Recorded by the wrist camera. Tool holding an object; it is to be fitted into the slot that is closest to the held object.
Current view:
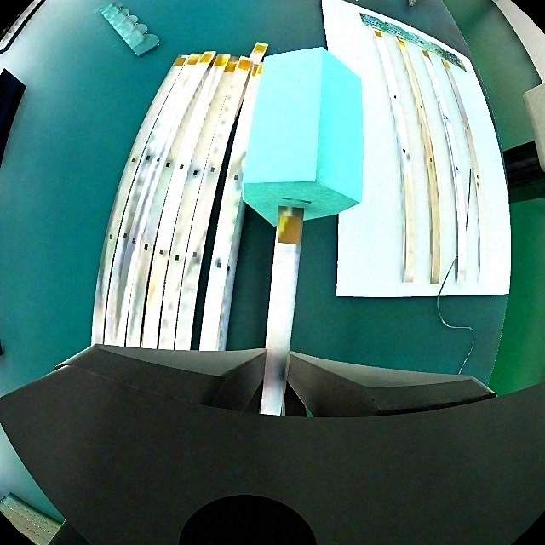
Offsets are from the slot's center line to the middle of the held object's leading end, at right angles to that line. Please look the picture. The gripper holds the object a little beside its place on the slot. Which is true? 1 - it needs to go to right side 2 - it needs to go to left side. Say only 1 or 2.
1
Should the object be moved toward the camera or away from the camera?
toward the camera
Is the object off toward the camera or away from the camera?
away from the camera
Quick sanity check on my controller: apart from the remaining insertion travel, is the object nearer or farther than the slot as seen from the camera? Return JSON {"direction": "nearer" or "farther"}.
{"direction": "farther"}
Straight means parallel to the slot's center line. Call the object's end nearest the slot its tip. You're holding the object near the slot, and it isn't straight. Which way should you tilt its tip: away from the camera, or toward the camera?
away
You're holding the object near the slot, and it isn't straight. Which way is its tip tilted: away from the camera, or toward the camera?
toward
